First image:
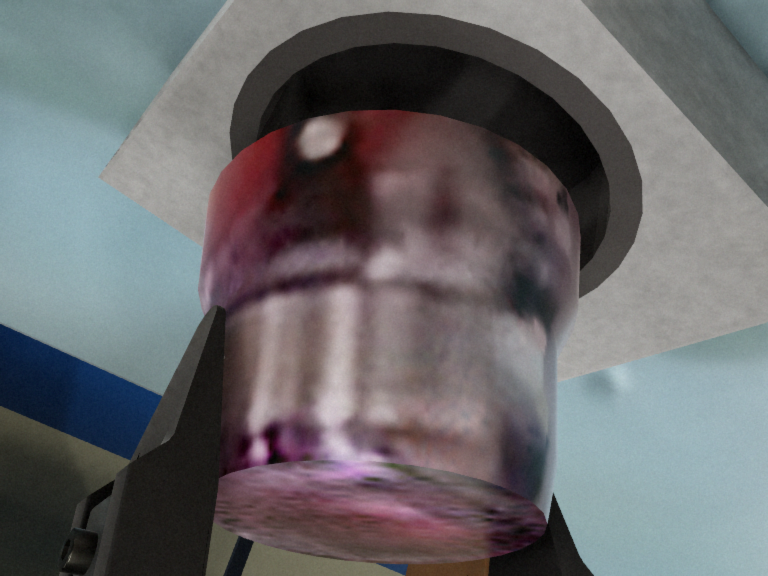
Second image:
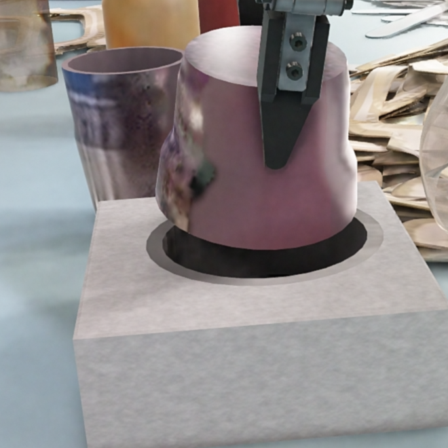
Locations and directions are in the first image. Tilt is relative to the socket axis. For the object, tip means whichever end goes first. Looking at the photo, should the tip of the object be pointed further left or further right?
It should be pointed further right.

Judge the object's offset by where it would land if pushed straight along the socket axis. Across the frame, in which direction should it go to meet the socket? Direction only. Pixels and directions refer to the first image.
right
